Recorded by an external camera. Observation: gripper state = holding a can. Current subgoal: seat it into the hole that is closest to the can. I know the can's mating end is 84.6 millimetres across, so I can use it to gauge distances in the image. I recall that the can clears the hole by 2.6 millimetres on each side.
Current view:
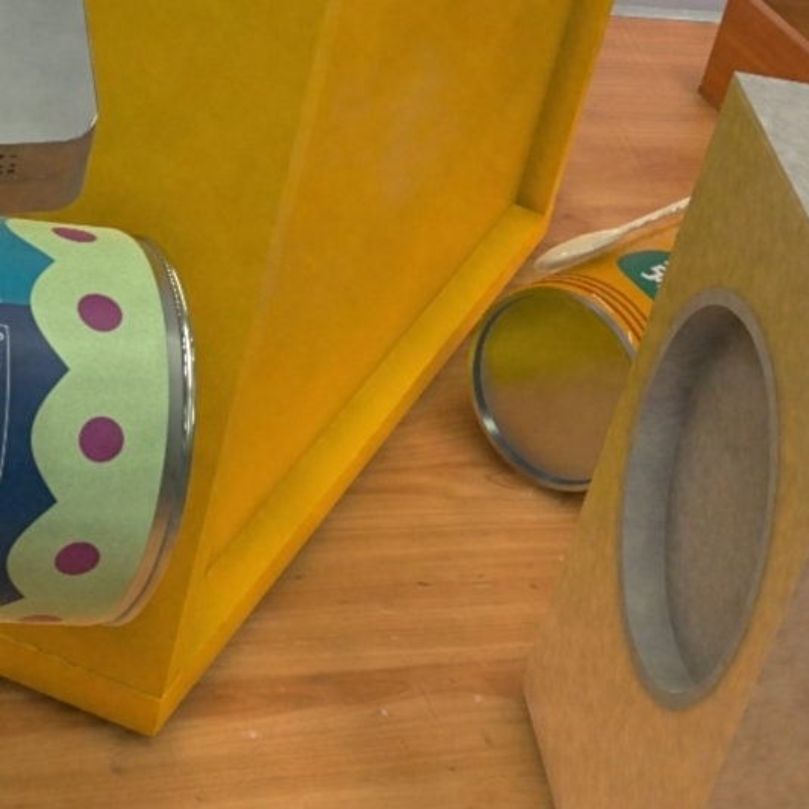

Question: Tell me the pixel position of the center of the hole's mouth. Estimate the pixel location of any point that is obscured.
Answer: (691, 497)
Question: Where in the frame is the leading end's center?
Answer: (127, 430)
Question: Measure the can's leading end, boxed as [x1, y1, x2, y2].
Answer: [66, 234, 197, 624]
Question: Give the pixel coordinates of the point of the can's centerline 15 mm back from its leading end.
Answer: (59, 424)
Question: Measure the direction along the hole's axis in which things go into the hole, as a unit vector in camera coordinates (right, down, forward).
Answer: [0.94, 0.11, 0.32]
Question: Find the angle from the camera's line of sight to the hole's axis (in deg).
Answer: 69
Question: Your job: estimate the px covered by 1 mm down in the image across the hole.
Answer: 4.3
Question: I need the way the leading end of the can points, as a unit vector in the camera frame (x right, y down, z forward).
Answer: [0.87, 0.06, 0.48]
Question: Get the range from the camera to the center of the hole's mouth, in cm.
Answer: 61.0 cm
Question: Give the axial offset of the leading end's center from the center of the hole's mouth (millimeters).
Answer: 131.0
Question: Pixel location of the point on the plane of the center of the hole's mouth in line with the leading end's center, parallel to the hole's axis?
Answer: (692, 496)
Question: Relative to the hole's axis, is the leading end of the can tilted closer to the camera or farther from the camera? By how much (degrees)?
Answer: 10 degrees farther
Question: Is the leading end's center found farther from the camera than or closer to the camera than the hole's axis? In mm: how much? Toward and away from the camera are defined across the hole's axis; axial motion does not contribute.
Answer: 0.6 mm closer
